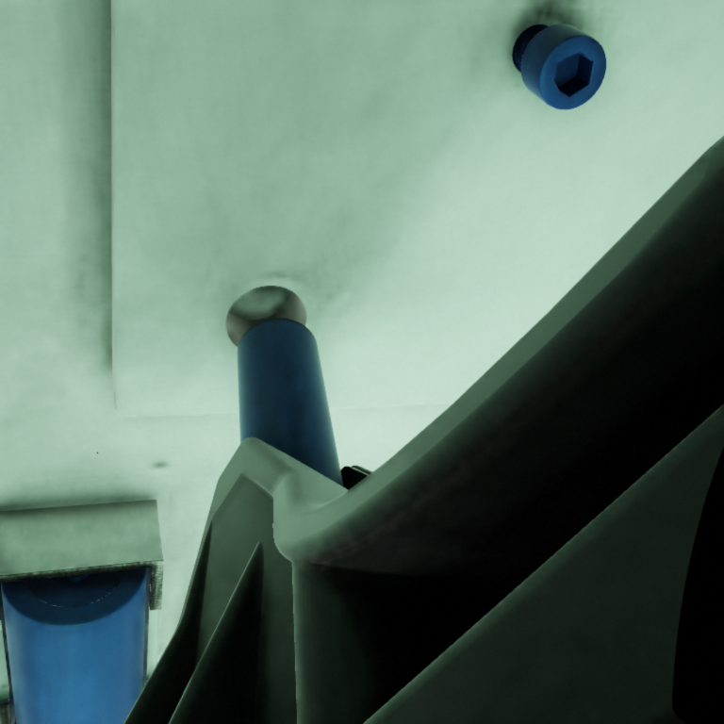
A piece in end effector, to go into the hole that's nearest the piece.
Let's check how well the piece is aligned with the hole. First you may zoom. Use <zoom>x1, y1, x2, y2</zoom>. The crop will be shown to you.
<zoom>90, 230, 380, 520</zoom>
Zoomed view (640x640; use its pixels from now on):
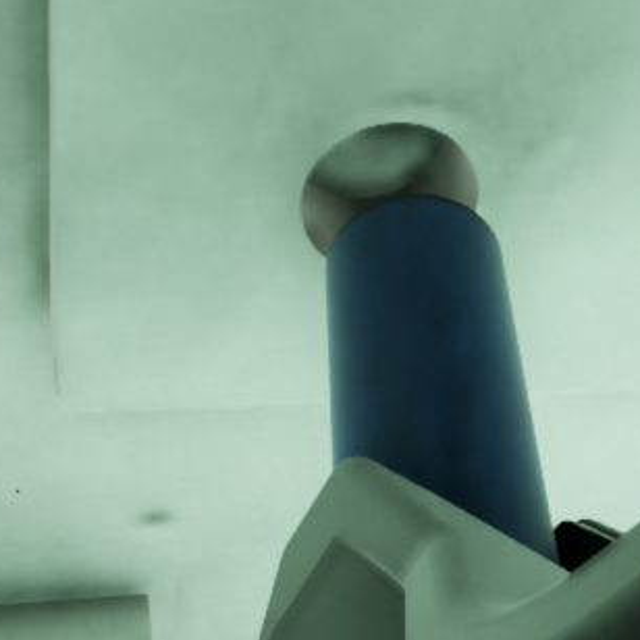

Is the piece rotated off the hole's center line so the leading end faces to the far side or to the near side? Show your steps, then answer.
If it were straight, the piece would be seen about 37° from end-on
It's seen about 33° from end-on
Its back end leans 37 - 33 = 4° to the near side, so its leading end points to the far side
=> far side

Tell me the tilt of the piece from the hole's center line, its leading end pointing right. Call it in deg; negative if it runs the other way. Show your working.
Leading end at [414, 266]
30 mm back along its center line: [438, 480]
If it were straight, that would be at [489, 487]
The difference has a component of 46.4 px left
At about 13.05 px/mm, that's 46.4 / 13.05 = 3.6 mm
Its back end leans asin(3.6 / 30) = 7° that way, so its leading end points right
=> 7

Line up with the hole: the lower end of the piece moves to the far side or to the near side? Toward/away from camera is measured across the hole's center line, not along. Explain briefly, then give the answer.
Leading end at [414, 266], hole at [390, 201]
Gap along the axis ≈ 9.9 mm
Pushed straight in, it lands at [394, 207]
Its miss has a component of 6.6 px to the far side
Scale that way ≈ 8.73 px/mm
Offset = 6.6 / 8.73 = 0.8 mm
=> near side
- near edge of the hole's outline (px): [366, 129]
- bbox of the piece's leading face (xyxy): [325, 191, 502, 338]
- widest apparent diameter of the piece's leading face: 178 px
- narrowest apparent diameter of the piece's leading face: 147 px
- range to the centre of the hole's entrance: 17.1 cm
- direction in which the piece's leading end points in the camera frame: [-0.14, -0.56, 0.82]
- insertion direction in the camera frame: [-0.27, -0.58, 0.77]
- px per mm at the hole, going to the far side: 8.8
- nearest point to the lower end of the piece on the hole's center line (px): [410, 261]
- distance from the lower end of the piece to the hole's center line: 0.8 mm
